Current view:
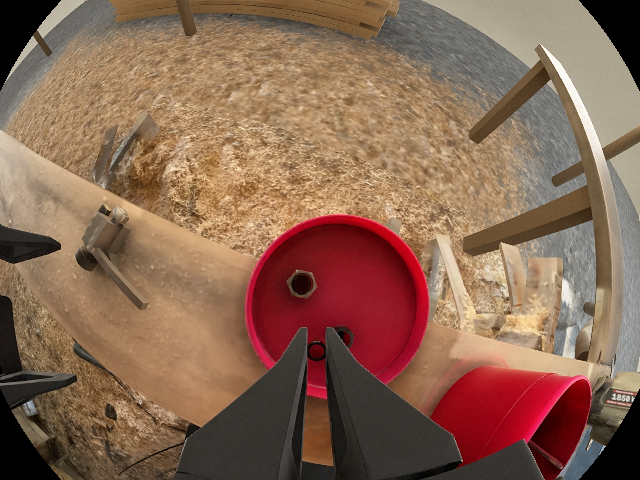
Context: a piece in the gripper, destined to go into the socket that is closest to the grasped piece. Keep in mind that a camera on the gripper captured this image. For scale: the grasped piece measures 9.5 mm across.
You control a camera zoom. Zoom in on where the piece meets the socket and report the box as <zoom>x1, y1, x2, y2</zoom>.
<zoom>230, 260, 370, 400</zoom>
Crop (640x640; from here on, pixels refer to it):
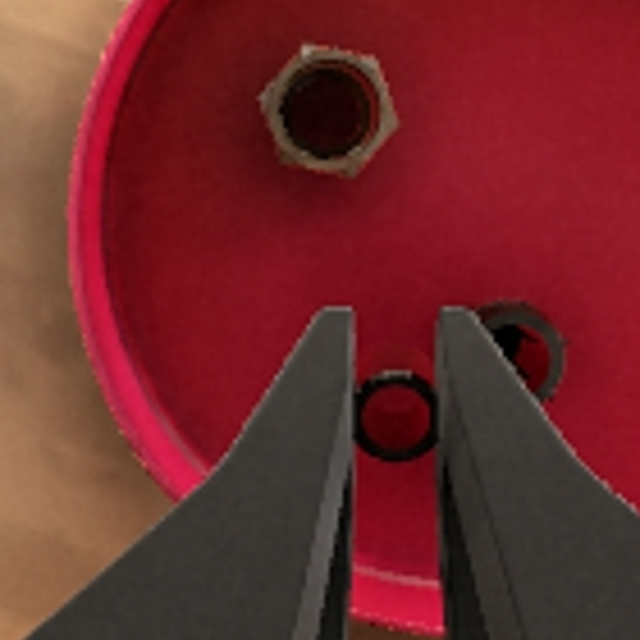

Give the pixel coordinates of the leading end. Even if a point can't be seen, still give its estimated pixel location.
[394, 384]

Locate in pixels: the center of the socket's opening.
[512, 362]

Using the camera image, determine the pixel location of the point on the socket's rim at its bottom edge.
[512, 400]

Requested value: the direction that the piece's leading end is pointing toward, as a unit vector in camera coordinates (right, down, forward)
[-0.02, 0.20, 0.98]

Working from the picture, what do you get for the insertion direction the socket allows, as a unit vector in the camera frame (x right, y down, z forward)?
[-0.12, 0.22, 0.97]

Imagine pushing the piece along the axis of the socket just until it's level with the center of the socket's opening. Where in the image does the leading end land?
[378, 353]

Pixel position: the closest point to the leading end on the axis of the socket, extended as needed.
[548, 393]

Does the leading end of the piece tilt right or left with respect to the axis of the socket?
Right

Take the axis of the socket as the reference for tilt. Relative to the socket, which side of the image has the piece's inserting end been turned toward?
Right

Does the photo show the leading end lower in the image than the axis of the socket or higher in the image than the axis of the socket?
Higher

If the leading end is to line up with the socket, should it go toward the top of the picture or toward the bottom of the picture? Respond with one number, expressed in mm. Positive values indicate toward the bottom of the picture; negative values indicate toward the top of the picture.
2
